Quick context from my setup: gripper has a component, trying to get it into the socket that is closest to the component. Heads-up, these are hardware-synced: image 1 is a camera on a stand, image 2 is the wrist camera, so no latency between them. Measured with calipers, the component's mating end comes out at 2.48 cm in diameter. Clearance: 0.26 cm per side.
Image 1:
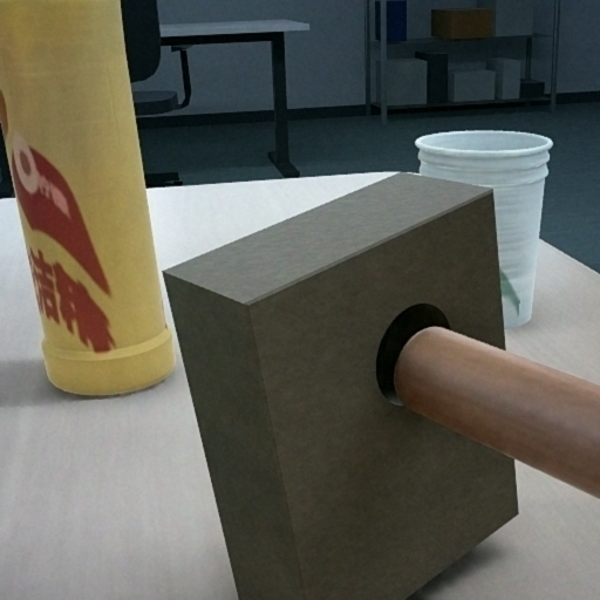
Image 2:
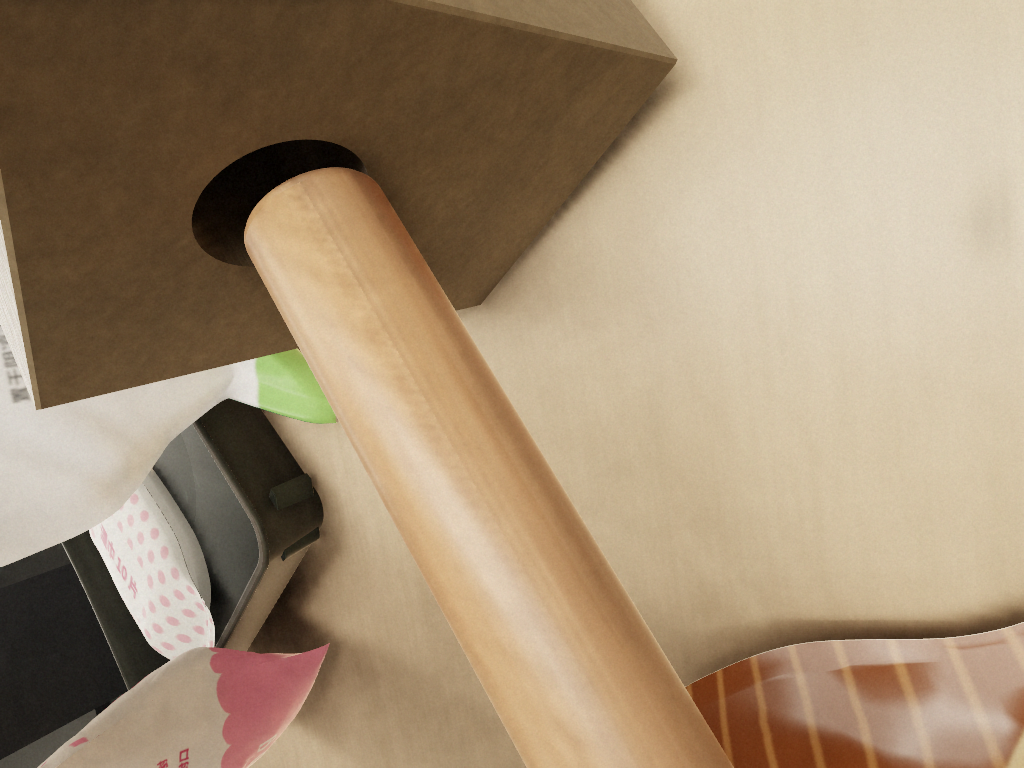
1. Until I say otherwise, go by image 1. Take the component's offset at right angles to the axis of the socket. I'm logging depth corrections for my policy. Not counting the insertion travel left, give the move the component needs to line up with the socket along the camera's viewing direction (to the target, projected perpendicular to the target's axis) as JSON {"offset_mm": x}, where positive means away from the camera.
{"offset_mm": -2.7}
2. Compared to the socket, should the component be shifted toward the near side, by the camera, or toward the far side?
Toward the near side, 2.7 mm.
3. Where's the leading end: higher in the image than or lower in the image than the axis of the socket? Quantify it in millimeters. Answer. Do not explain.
Lower, 2.4 mm
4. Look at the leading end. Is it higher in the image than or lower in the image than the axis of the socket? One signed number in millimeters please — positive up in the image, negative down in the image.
-2.4
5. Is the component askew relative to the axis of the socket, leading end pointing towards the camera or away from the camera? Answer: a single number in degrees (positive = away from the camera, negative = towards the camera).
0
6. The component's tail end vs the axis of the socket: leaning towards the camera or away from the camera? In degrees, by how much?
0 deg
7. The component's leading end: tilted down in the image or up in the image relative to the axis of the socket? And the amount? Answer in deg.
Up, 1 deg
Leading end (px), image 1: (422, 366)
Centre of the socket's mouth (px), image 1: (414, 354)
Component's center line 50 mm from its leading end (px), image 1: (567, 427)
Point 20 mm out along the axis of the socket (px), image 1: (468, 375)
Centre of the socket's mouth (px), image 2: (287, 209)
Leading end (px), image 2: (312, 214)
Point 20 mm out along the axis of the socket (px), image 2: (341, 305)
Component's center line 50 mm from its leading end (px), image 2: (457, 465)
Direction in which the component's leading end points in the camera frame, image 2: [-0.51, -0.84, 0.18]
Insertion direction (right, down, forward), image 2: [-0.51, -0.83, 0.20]
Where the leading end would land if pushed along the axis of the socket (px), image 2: (307, 205)
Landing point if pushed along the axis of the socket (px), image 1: (417, 364)
